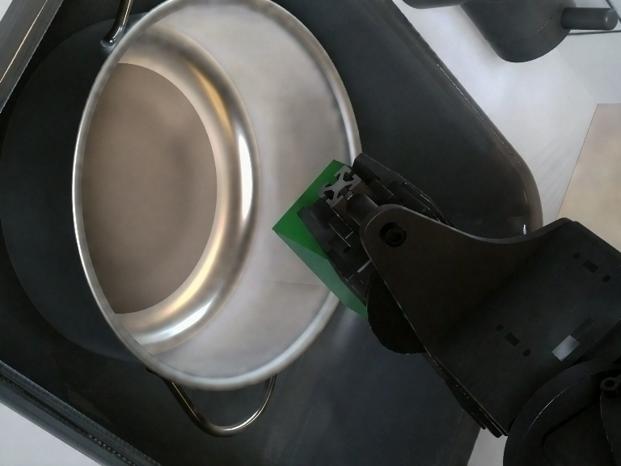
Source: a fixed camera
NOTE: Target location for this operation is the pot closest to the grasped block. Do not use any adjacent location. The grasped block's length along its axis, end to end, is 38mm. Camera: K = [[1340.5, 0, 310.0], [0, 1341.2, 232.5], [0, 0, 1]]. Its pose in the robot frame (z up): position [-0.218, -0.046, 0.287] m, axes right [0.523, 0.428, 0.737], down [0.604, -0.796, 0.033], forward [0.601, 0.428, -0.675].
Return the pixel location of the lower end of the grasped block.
[339, 234]
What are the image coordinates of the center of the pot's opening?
[234, 190]
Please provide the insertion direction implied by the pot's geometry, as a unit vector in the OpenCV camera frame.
[-0.74, -0.03, 0.67]
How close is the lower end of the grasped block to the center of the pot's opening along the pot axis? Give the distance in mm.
36.4 mm
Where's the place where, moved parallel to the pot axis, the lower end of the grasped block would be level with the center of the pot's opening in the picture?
[250, 230]
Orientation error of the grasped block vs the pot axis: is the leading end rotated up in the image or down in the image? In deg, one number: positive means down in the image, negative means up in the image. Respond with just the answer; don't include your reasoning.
-13.3
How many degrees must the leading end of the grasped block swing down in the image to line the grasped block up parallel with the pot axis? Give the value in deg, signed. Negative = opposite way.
+13.3
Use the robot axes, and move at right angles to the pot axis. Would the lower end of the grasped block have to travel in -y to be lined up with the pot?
no
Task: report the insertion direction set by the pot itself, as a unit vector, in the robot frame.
[0.00, 0.00, -1.00]
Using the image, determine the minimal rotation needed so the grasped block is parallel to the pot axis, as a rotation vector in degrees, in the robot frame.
[-21, 6, 0]
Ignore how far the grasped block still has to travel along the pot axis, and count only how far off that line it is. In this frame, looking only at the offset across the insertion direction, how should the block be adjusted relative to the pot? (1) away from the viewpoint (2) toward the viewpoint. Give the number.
2
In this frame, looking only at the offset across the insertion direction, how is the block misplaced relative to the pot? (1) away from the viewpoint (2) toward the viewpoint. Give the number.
1
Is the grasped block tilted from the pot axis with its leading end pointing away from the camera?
yes
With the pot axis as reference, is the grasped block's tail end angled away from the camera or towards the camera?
towards
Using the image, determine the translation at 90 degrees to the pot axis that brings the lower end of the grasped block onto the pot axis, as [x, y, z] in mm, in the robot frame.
[-13.2, 5.2, 0.0]
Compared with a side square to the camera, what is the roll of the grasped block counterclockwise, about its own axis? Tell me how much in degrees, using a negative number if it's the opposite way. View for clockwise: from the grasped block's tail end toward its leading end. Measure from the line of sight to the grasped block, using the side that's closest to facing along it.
-16.9
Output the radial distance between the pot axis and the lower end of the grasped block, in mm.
14.2 mm
